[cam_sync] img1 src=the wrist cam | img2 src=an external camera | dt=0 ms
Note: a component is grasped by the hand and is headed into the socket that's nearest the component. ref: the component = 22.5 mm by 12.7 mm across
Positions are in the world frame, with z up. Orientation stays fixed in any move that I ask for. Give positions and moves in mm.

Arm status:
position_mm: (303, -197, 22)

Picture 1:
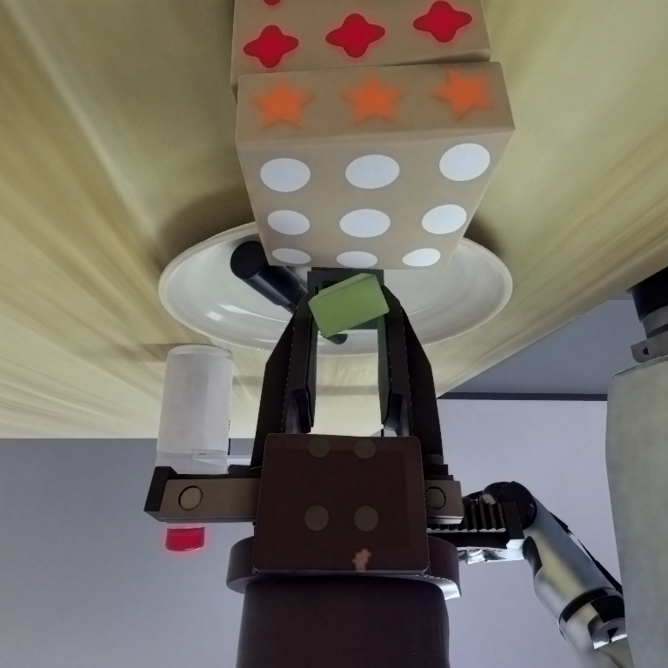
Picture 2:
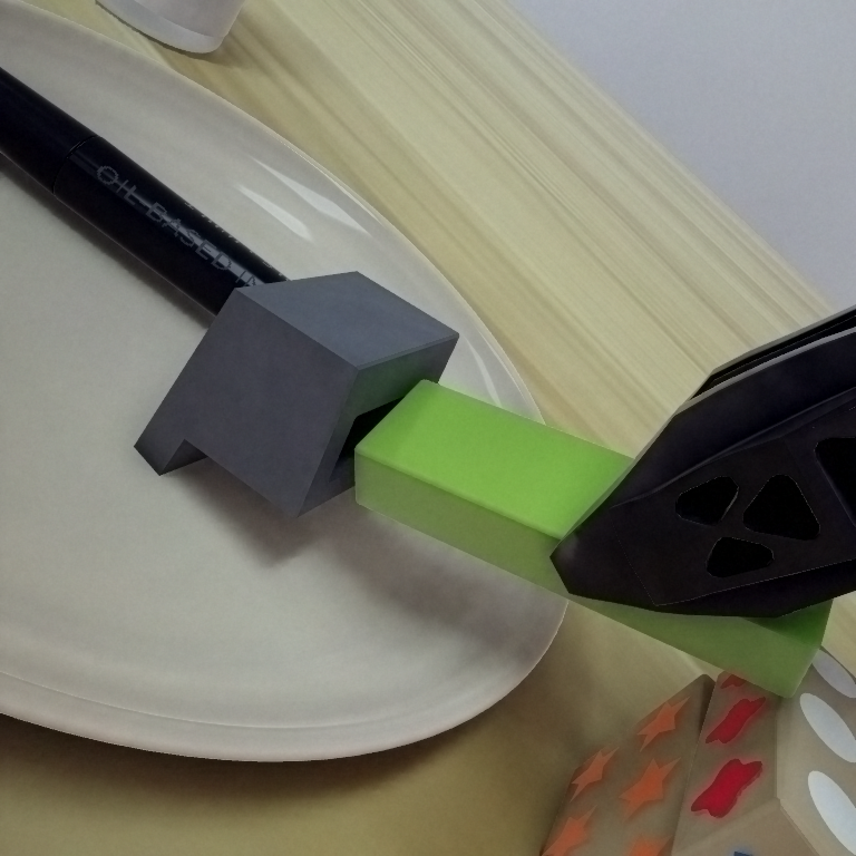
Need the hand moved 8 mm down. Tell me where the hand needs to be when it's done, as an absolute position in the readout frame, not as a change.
(303, -197, 14)
